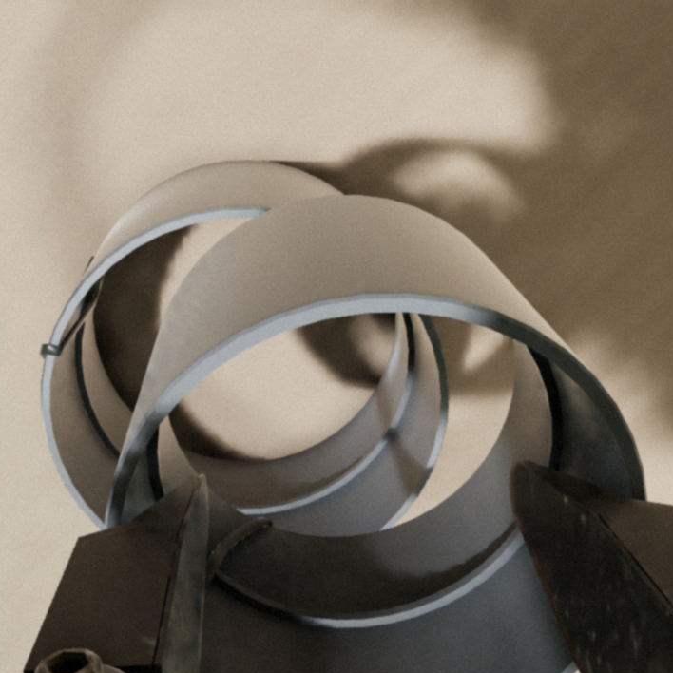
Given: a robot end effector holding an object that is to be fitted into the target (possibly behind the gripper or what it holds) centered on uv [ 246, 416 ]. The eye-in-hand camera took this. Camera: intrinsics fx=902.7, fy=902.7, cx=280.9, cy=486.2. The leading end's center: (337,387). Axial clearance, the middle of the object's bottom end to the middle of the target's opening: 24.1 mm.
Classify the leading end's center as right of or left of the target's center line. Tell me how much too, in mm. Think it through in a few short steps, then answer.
Leading end at (337,387), target at (246,416)
Gap along the axis ≈ 24.1 mm
Pushed straight in, it lands at (326,345)
Its miss has a component of 87.9 px right
Scale that way ≈ 4.63 px/mm
Offset = 87.9 / 4.63 = 19.0 mm
=> 19.0 mm right
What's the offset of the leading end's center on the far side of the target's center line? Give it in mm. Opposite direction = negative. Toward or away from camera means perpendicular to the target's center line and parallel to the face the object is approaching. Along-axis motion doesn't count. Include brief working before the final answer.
Leading end at (337,387), target at (246,416)
Gap along the axis ≈ 24.1 mm
Pushed straight in, it lands at (326,345)
Its miss has a component of 60.6 px towards the camera
Scale that way ≈ 4.34 px/mm
Offset = 60.6 / 4.34 = 14.0 mm
=> -14.0
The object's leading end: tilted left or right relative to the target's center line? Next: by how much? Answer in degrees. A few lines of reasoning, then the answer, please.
Leading end at (337,387)
50 mm back along its center line: (364,520)
If it were straight, that would be at (371,518)
The difference has a component of 7.2 px left
At about 7.16 px/mm, that's 7.2 / 7.16 = 1.0 mm
Its rear end leans asin(1.0 / 50) = 1° that way, so its leading end points right
=> 1 degree right
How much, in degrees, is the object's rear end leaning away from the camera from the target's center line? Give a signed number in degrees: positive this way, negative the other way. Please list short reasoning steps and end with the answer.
Leading end at (337,387)
50 mm back along its center line: (364,520)
If it were straight, that would be at (371,518)
The difference has a component of 1.0 px away from the camera
At about 6.16 px/mm, that's 1.0 / 6.16 = 0.2 mm
Its rear end leans asin(0.2 / 50) = 0° that way
=> 0
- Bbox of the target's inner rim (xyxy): [52, 217, 440, 579]
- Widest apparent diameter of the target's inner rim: 390 px
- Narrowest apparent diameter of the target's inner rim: 360 px
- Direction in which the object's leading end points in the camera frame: [-0.02, -0.47, 0.88]
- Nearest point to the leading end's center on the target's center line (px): (247,465)
